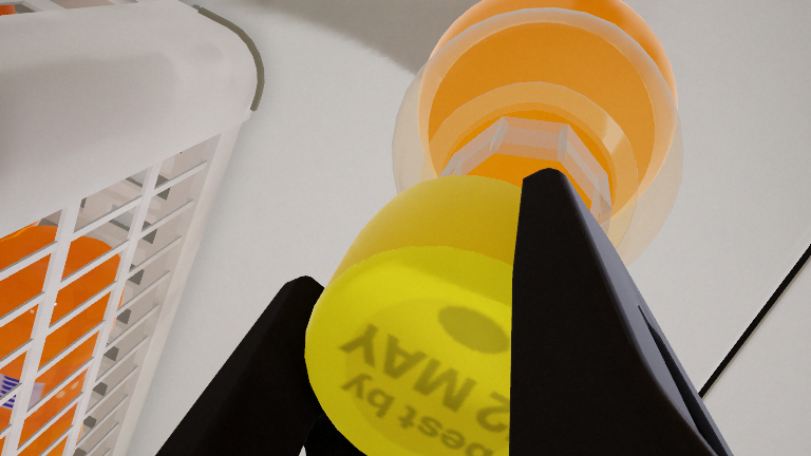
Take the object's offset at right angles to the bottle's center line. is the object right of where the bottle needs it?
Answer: no

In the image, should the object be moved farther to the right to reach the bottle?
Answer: Yes

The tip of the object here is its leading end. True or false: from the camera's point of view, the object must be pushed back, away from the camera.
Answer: False

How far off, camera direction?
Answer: 5.2 mm too far from the camera.

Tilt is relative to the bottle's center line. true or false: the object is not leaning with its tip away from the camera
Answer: true

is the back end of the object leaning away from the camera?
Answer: yes
